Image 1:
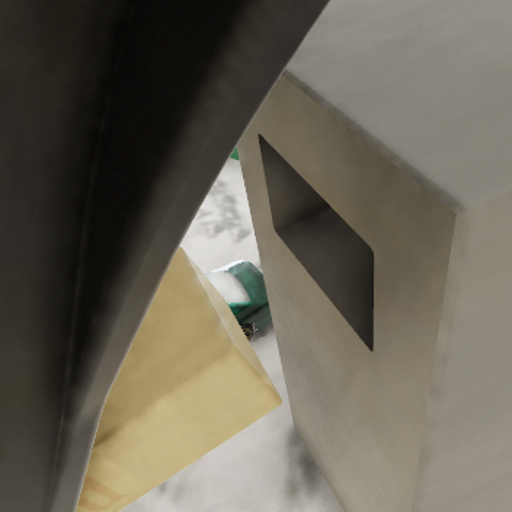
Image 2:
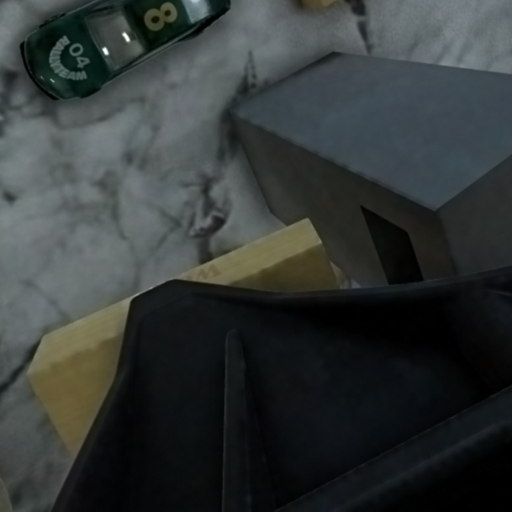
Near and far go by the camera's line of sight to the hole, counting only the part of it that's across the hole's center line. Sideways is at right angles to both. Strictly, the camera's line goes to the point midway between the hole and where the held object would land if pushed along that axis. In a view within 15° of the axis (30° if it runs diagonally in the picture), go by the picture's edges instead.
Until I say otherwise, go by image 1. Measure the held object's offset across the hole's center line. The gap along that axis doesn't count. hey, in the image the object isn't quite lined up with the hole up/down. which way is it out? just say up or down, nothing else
down

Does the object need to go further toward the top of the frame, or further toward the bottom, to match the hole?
Further toward the top

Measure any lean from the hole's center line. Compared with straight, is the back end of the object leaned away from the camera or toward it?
Away from the camera

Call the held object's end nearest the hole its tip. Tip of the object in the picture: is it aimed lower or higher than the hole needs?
higher

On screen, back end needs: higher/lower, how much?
Higher, 11°

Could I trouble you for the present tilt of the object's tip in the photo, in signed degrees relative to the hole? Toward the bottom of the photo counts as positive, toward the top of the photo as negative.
-11°

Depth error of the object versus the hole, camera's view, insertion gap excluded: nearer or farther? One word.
farther
